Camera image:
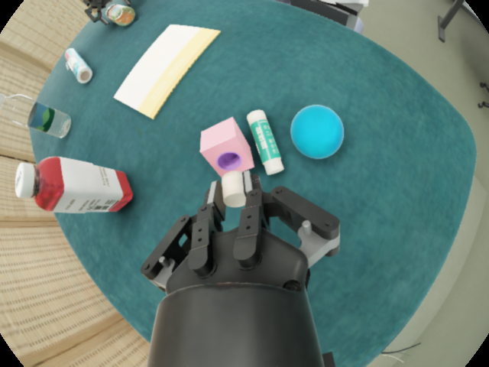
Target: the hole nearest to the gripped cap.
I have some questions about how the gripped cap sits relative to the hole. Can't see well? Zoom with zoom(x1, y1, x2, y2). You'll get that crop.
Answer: zoom(190, 120, 290, 220)
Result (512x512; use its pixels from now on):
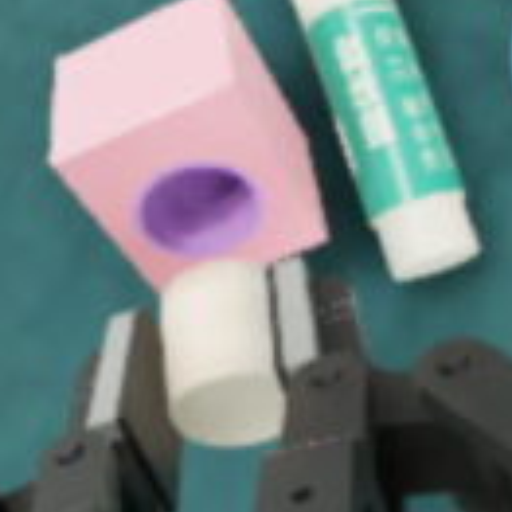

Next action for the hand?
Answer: Tilt the gripped cap's rear end 2° towards the camera, pivoting on its leading end. Move the gripped cap 3.1 mm left and 3.7 mm away from the camera. Then push it straight in.
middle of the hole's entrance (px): (199, 211)
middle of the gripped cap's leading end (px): (224, 301)
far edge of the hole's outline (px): (204, 251)
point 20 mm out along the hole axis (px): (206, 277)
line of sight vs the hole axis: 43°
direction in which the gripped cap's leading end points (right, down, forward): [-0.13, -0.78, 0.61]
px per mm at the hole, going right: 4.6
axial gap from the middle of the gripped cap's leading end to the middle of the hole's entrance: 30.4 mm
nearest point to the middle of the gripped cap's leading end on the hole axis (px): (210, 315)
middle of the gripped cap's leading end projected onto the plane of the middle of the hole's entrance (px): (211, 197)
